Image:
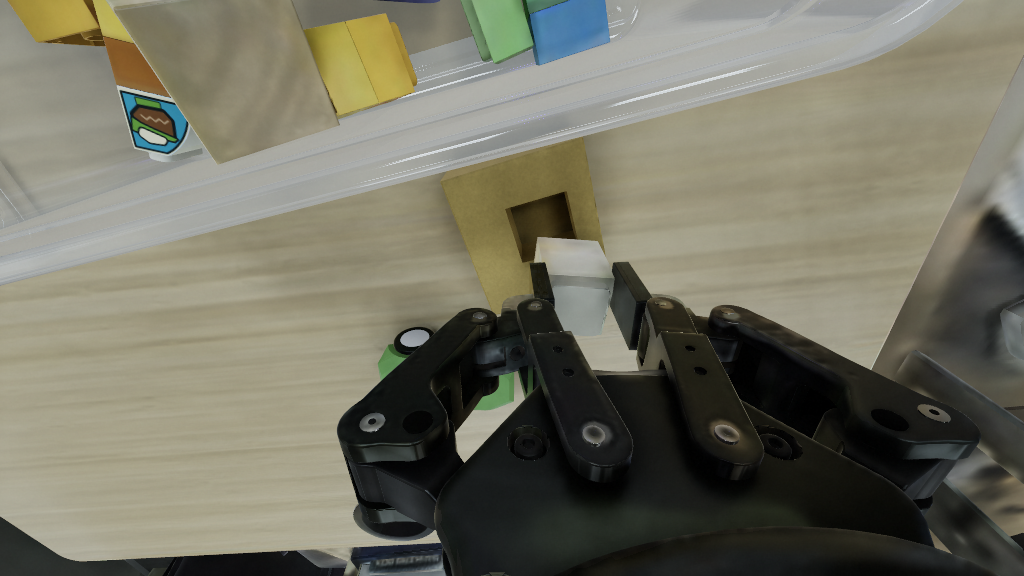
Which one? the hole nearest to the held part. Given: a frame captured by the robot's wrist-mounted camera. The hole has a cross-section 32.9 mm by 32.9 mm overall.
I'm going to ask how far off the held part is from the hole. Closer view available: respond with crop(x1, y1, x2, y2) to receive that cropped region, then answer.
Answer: crop(480, 120, 720, 360)
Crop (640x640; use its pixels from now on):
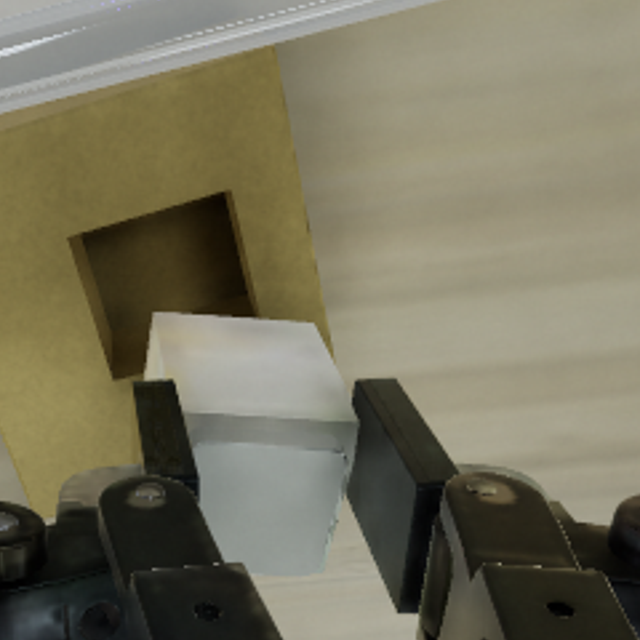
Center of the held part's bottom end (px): (221, 388)
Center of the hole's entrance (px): (169, 290)
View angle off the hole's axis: 22°
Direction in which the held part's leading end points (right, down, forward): [-0.02, -0.53, 0.84]
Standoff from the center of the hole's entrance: 9 mm
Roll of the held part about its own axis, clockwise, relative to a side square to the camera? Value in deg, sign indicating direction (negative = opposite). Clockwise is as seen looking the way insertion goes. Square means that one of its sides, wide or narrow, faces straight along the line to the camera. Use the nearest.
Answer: 23
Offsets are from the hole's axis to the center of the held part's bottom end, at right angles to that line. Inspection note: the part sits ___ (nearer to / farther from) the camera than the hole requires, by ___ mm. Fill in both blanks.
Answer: Farther from, 20 mm
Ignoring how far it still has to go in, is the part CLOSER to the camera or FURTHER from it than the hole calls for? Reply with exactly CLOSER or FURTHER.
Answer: FURTHER
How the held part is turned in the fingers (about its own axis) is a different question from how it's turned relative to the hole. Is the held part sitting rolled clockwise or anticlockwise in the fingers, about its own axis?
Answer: Clockwise
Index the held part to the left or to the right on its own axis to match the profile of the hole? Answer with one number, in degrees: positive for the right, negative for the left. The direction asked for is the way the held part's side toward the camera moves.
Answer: -22
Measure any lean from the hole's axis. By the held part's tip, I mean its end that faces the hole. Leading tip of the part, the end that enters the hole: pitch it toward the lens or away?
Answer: Away
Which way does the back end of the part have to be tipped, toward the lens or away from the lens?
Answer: Toward the lens
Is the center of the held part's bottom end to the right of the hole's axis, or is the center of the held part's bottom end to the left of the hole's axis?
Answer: Right
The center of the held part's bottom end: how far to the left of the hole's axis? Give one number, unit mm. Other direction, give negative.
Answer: -6
